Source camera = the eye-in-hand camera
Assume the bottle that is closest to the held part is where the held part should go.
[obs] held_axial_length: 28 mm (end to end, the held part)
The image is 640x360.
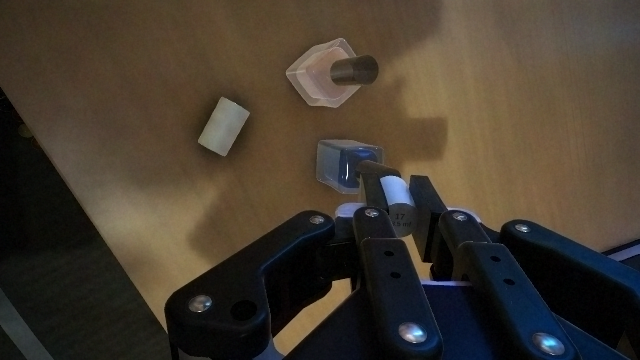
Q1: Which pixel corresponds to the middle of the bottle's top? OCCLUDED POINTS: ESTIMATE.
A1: (390, 181)

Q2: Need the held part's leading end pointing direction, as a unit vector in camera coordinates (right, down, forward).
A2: [0.03, -0.39, 0.92]

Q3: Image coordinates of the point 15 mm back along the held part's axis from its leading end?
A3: (394, 206)

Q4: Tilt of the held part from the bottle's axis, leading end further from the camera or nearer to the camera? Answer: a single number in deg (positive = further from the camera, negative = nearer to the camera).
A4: 18

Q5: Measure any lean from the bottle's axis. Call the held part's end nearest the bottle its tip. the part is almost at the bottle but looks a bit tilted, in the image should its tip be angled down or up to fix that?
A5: its tip should be angled down.

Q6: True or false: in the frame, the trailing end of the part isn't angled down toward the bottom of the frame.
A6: False

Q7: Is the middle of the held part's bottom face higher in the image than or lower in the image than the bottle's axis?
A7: Lower

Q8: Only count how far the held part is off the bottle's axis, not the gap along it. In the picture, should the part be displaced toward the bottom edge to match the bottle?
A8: No

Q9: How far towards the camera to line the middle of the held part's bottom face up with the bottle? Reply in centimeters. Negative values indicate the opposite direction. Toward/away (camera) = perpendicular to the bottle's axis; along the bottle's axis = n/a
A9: -0.27

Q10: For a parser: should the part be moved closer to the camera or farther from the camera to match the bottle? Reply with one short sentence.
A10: It should be moved farther from the camera.

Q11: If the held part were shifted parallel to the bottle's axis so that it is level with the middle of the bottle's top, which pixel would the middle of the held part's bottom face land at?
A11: (382, 189)

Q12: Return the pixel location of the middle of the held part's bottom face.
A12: (389, 192)

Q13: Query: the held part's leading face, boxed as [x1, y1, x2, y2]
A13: [371, 175, 408, 208]

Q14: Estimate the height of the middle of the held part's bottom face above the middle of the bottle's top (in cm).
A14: 0.70 cm
